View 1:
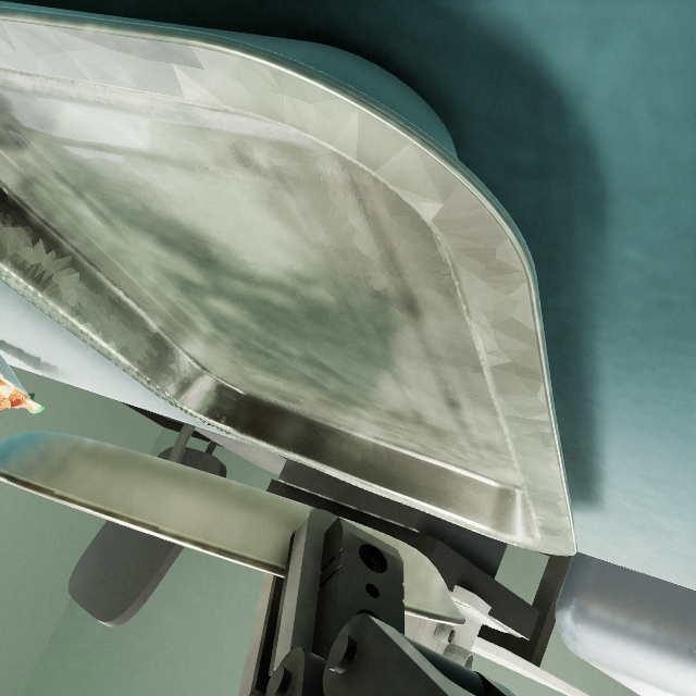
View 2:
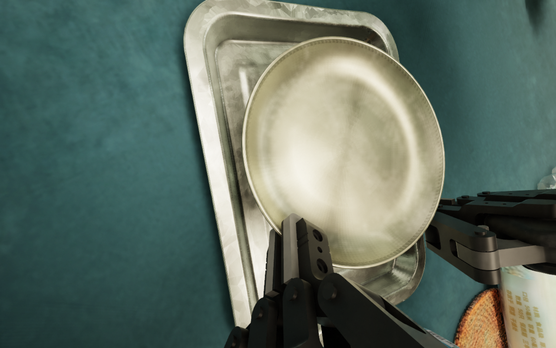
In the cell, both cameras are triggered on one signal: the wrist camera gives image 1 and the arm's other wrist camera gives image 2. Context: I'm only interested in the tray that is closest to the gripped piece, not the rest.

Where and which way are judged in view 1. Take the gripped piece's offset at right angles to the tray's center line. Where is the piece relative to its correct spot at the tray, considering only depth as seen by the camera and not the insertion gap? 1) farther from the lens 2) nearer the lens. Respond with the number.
1

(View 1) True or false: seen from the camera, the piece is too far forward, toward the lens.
False

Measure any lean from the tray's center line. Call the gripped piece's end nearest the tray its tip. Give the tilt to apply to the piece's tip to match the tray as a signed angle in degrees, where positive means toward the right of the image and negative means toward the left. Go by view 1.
+7.9°

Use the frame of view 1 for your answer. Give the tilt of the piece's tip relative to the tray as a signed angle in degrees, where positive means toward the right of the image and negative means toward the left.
-7.9°

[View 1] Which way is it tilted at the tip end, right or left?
left

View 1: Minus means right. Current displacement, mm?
-15 mm

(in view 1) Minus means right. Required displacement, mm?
15 mm

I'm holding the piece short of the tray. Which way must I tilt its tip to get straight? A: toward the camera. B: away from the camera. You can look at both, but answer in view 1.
B

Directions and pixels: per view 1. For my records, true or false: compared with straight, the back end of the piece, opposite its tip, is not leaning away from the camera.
False

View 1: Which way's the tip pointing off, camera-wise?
Toward the camera.
